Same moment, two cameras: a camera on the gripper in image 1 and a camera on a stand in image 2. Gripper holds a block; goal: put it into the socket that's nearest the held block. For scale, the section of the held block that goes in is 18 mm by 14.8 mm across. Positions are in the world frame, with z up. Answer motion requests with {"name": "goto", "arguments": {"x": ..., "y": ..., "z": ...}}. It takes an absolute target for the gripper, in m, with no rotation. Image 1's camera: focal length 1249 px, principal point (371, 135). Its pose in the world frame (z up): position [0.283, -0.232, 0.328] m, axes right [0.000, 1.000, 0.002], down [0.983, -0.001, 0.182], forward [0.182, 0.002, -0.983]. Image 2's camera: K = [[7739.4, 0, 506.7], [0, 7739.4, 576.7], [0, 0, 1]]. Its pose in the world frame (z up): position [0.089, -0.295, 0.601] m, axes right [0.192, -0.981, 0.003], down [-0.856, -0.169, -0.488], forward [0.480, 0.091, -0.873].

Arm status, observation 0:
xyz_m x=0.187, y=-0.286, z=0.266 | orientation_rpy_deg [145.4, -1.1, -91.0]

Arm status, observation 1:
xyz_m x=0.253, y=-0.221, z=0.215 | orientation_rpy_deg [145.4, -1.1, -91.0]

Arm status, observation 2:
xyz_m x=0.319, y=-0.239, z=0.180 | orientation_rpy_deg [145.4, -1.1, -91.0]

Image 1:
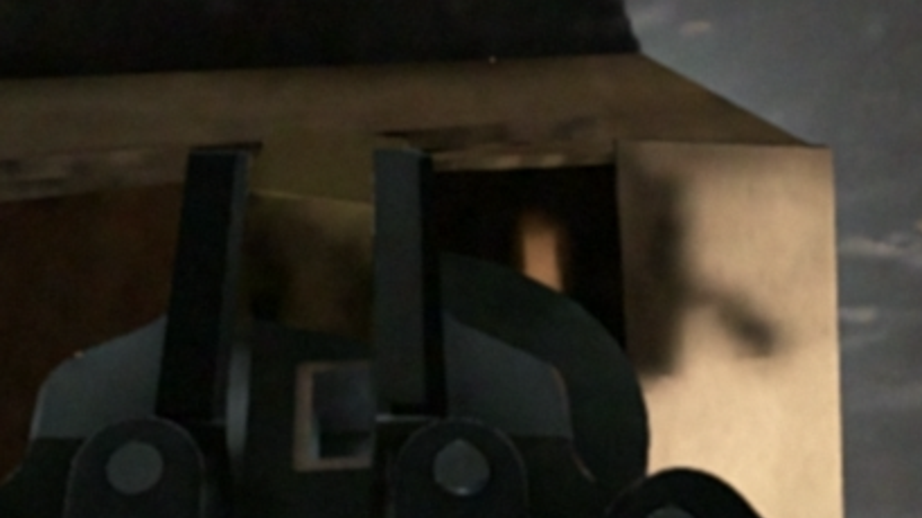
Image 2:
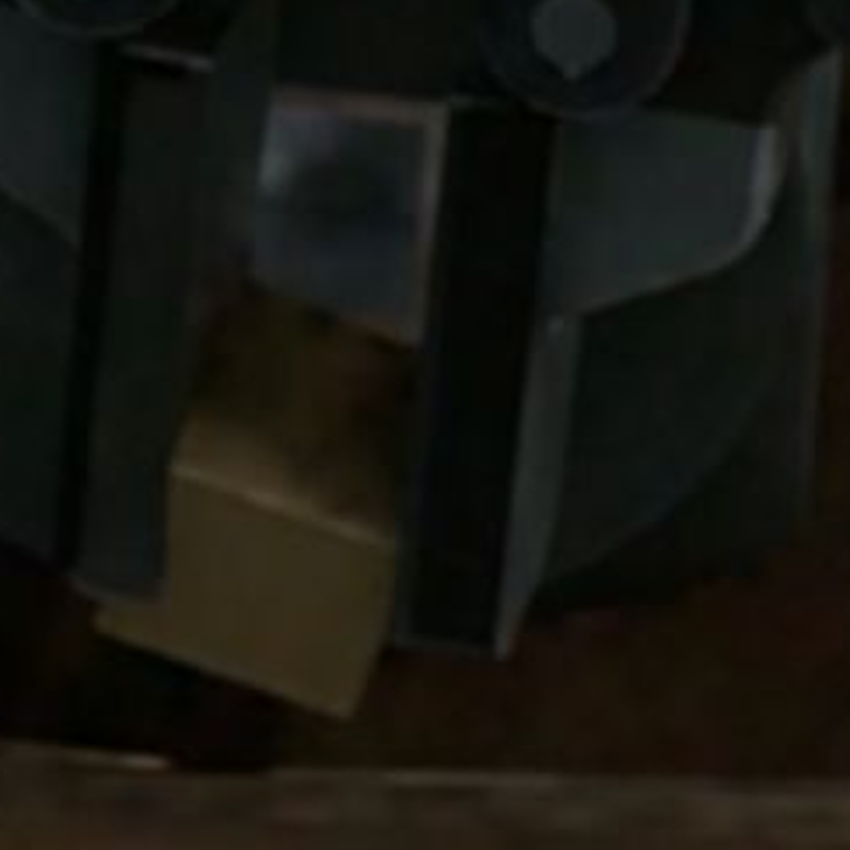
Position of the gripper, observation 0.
x=0.187, y=-0.286, z=0.266
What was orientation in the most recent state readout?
[145.4, -1.1, -91.0]
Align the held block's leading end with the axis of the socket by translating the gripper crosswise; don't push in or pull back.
{"name": "goto", "arguments": {"x": 0.319, "y": -0.233, "z": 0.180}}
